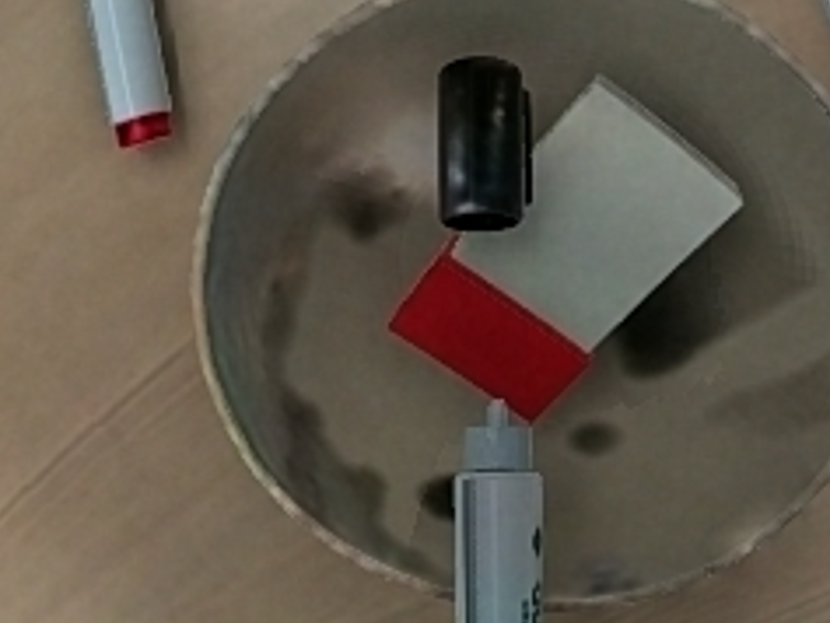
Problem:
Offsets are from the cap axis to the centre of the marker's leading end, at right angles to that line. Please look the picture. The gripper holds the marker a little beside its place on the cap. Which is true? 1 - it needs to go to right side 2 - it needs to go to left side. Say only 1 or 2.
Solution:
2

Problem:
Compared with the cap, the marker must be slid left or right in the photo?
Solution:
Left
